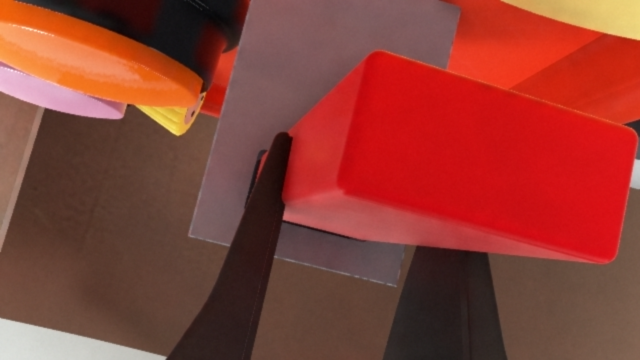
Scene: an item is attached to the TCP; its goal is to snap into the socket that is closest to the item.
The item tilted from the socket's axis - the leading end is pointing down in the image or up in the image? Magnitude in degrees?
0 deg
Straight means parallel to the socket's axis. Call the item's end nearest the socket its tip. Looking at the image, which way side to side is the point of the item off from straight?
Left
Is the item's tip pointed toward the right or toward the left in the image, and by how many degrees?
Toward the left, 4°
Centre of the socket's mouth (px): [313, 196]
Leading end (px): [314, 197]
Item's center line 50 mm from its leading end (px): [376, 184]
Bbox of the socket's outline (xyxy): [242, 148, 382, 243]
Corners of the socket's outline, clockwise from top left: [259, 148], [382, 180], [367, 243], [242, 212]
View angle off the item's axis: 11 deg
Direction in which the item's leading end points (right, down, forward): [-0.20, 0.07, 0.98]
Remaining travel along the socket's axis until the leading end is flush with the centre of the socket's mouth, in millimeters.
Unclear when looking along the axis: roughly 0 to 6 mm. A side view would help.
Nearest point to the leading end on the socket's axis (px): [314, 195]
